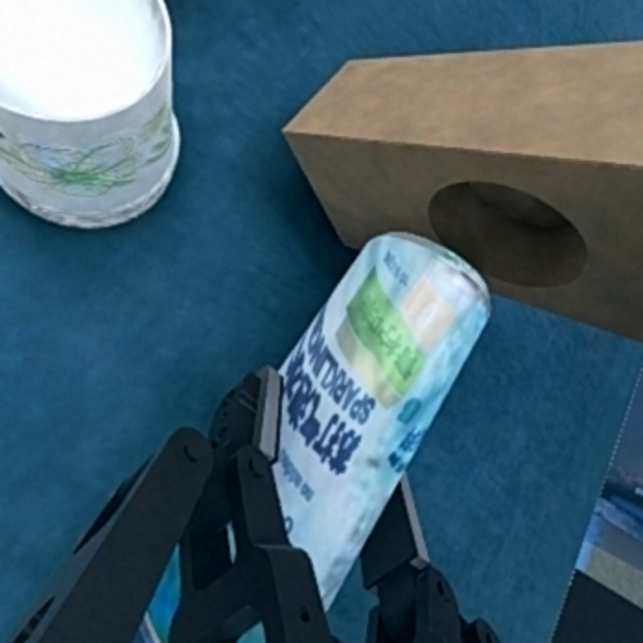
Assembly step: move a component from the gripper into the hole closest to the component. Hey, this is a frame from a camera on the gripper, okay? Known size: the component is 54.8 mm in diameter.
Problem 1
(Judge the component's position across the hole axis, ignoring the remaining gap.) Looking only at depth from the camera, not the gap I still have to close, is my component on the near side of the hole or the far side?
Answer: It's on the far side.
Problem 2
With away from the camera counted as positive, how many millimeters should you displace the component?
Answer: -23.8 mm
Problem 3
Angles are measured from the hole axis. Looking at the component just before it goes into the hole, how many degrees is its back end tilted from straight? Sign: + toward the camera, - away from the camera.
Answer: -6°
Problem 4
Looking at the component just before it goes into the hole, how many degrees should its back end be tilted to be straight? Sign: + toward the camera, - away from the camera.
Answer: +6°
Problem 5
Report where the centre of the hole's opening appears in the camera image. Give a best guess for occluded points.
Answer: (498, 238)
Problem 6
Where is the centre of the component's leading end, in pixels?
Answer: (431, 268)
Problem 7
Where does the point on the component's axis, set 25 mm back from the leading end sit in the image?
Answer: (400, 317)
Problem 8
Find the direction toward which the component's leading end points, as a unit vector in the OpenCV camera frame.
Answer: [0.58, -0.77, 0.28]
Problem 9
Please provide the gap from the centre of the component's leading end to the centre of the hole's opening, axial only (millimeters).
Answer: 11.7 mm
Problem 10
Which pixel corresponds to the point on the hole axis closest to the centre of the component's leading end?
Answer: (485, 262)
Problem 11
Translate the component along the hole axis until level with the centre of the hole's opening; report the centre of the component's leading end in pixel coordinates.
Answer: (444, 247)
